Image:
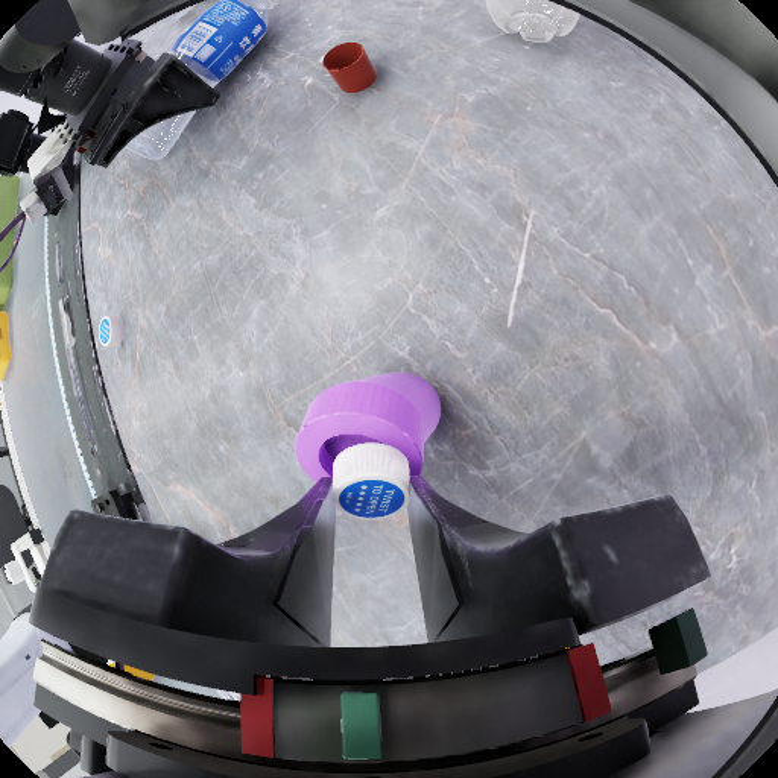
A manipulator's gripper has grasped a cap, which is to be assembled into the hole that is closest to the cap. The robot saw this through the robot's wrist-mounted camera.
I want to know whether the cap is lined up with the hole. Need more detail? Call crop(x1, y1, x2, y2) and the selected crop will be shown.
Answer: crop(250, 370, 450, 570)
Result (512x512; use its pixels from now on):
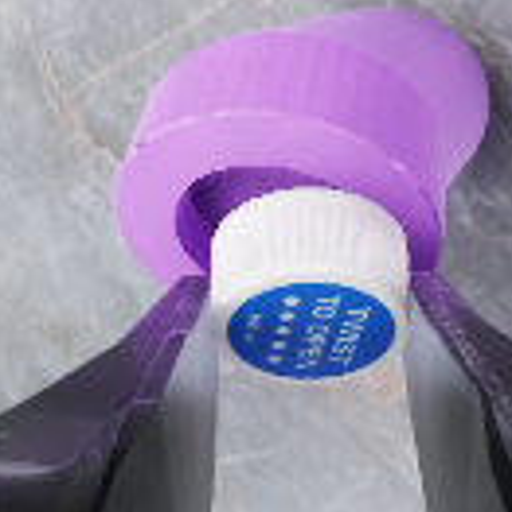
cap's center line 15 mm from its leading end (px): (311, 330)
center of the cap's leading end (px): (309, 254)
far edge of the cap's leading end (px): (296, 311)
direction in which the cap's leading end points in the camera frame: [-0.06, -0.60, 0.80]
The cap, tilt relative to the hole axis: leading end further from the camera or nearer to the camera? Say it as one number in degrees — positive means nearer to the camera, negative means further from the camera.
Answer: -1.6
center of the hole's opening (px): (274, 238)
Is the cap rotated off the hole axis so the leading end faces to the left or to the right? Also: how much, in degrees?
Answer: left, 9.1°
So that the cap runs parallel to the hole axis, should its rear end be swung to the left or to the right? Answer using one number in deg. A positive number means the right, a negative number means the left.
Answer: -9.1
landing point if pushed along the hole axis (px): (311, 242)
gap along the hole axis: 2.5 mm
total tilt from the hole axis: 9.2°
